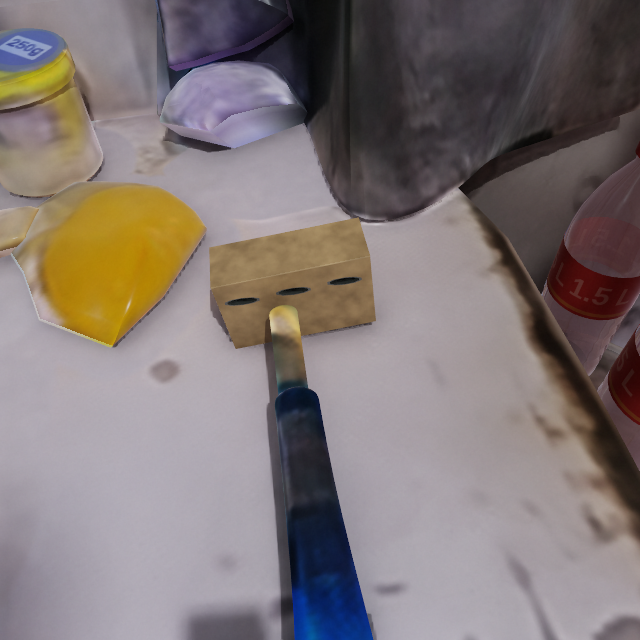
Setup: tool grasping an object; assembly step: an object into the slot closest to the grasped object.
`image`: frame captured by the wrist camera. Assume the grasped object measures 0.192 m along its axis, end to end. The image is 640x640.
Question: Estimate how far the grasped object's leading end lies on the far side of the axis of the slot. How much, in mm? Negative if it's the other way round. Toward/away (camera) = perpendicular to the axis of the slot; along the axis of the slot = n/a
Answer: 2
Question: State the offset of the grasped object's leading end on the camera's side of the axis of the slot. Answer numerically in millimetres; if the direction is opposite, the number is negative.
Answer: -2
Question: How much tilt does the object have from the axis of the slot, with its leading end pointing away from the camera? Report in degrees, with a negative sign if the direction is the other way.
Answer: -1
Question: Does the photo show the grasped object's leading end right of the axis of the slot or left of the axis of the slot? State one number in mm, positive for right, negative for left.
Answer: -6
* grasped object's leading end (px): [282, 305]
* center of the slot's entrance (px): [293, 291]
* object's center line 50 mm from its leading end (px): [294, 396]
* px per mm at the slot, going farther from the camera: 1.5
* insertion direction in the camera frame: [-0.14, -0.75, 0.65]
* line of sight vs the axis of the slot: 46 degrees
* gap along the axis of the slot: 6 mm
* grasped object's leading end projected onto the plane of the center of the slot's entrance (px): [280, 296]
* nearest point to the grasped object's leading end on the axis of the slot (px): [294, 300]
